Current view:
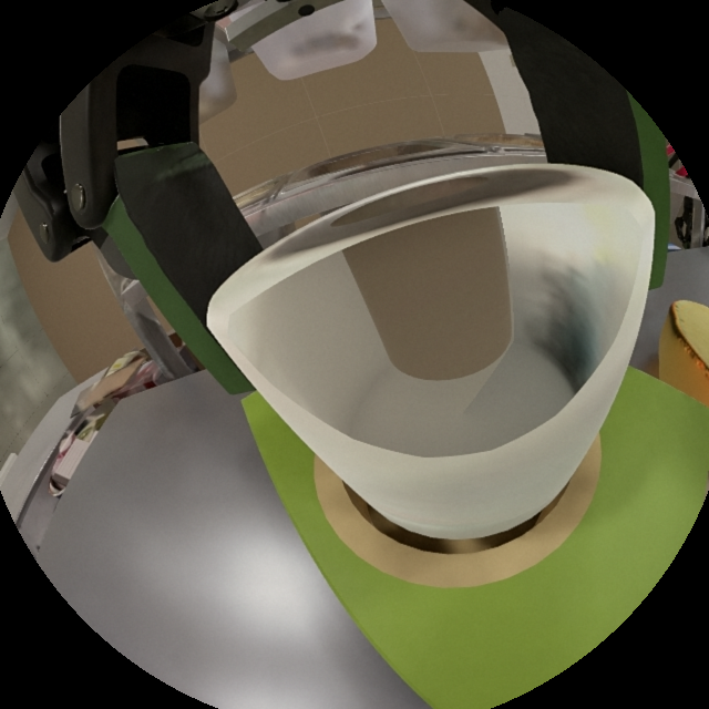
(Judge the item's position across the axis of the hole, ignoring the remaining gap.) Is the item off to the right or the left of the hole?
It's off to the right.
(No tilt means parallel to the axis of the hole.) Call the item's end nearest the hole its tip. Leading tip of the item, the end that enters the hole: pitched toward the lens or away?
Away
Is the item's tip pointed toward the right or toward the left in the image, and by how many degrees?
Toward the right, 5°
